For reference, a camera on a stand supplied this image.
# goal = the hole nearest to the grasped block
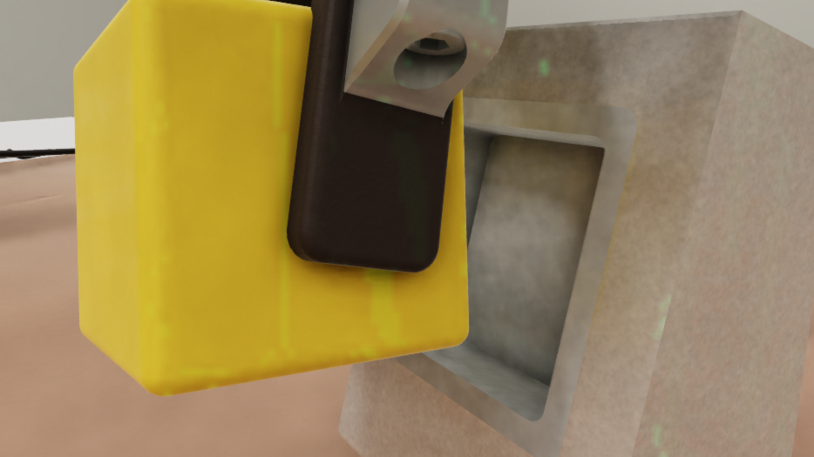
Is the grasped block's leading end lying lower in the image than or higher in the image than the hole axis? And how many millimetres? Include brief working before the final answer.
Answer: Leading end at (384,192), hole at (477,250)
Gap along the axis ≈ 23.7 mm
Pushed straight in, it lands at (478,208)
Its miss has a component of 42.0 px up in the image
Scale that way ≈ 4.81 px/mm
Offset = 42.0 / 4.81 = 8.7 mm
Answer: Higher, 8.7 mm
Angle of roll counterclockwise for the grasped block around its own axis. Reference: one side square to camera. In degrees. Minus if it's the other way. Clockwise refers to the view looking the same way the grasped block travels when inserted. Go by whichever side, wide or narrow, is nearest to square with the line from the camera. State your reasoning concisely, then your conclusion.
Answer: Across its leading end, its midline runs from (381,61) to (388,323)
Square to the camera, that would run from (383,61) to (386,323)
So it's rolled about 2° counterclockwise
Answer: +2
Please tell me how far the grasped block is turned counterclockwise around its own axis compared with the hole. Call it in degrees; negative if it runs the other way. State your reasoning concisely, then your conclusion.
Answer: Across its leading end, its midline runs from (381,61) to (388,323)
Matched to the hole, that would run from (395,59) to (374,317)
So it's rolled about 11° counterclockwise
Answer: +11
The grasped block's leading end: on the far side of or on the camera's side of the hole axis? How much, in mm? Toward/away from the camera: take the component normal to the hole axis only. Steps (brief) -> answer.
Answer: Leading end at (384,192), hole at (477,250)
Gap along the axis ≈ 23.7 mm
Pushed straight in, it lands at (478,208)
Its miss has a component of 4.4 px away from the camera
Scale that way ≈ 3.22 px/mm
Offset = 4.4 / 3.22 = 1.4 mm
Answer: Far side, 1.4 mm
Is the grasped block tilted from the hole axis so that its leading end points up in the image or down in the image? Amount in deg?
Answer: Up, 8°
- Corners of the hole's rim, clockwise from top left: (430,117), (608,137), (540,427), (385,329)
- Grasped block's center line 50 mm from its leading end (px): (104,195)
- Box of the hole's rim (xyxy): [385, 117, 608, 427]
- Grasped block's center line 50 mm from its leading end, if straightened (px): (106,146)
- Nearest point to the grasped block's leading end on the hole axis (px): (382,238)
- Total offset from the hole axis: 8.8 mm
